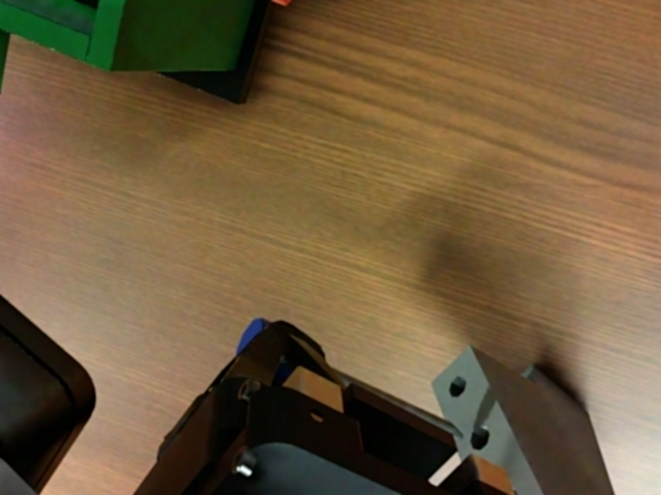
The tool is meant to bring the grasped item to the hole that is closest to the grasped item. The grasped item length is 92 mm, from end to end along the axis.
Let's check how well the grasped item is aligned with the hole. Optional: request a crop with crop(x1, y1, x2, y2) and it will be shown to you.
crop(420, 390, 520, 490)
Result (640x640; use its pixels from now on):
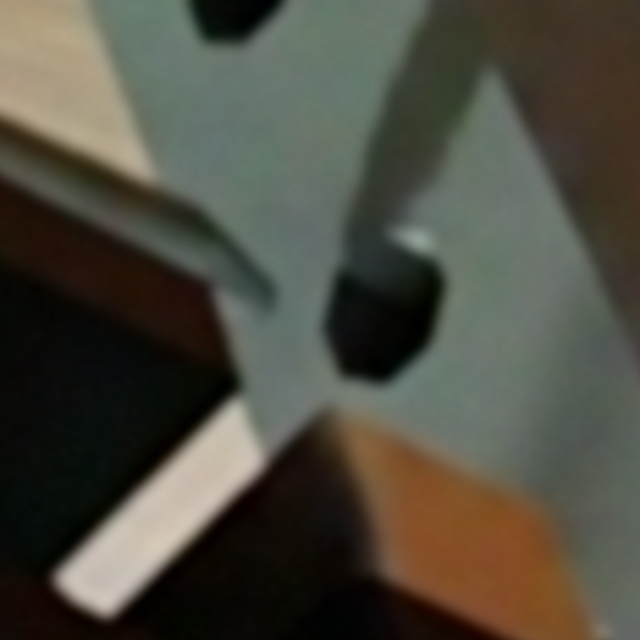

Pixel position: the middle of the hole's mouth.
(383,306)

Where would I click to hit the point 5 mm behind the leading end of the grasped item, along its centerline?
(201,273)

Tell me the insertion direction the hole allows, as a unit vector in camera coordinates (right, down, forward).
[0.78, 0.47, 0.42]

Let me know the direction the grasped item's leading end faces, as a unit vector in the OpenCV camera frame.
[0.81, 0.44, 0.38]

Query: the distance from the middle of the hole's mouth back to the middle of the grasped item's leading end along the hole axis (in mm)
4.4 mm

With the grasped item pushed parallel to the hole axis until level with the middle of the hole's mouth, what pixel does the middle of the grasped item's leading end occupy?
(317,328)

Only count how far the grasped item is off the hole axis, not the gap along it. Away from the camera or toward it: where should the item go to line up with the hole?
Toward it

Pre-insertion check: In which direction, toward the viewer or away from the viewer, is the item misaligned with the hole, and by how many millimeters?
Away from the viewer, 4.1 mm

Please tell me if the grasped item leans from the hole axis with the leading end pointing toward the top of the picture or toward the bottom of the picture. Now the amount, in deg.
Up, 2°
